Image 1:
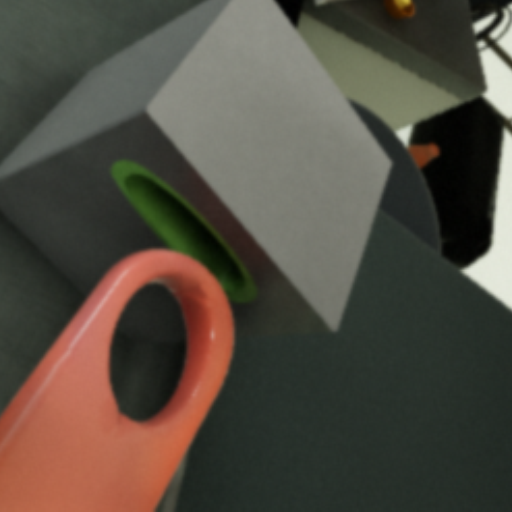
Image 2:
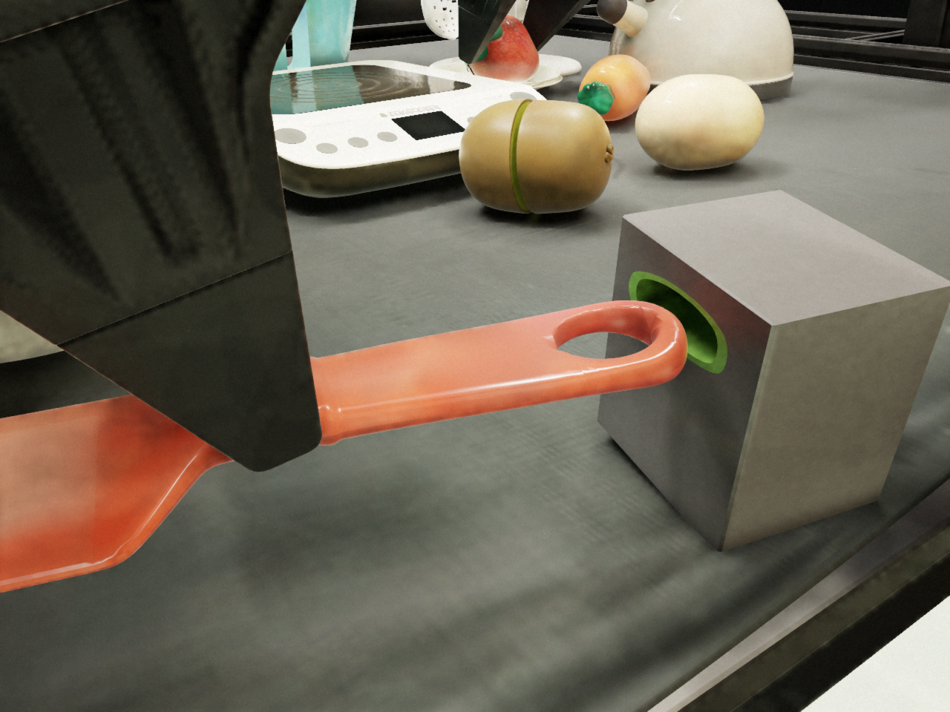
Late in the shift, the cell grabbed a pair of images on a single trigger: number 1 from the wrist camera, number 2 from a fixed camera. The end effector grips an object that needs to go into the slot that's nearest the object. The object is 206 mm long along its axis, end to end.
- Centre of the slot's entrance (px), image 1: (186, 234)
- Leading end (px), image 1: (200, 273)
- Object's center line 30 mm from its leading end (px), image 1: (91, 461)
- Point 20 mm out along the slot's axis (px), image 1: (121, 344)
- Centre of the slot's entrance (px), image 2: (674, 316)
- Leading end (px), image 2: (675, 330)
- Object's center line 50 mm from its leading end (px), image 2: (413, 384)
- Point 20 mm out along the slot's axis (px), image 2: (580, 336)
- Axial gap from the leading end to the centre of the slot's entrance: 0.0033 m
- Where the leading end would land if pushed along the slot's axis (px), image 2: (690, 327)
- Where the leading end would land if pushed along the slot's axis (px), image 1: (208, 256)
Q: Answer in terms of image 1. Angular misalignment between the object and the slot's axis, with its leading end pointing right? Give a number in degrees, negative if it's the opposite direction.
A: 1
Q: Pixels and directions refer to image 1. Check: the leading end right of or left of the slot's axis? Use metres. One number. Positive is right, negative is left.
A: 0.0047
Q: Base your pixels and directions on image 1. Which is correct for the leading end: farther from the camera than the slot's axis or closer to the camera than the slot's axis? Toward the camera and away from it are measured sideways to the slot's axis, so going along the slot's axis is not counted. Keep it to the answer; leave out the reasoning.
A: Farther
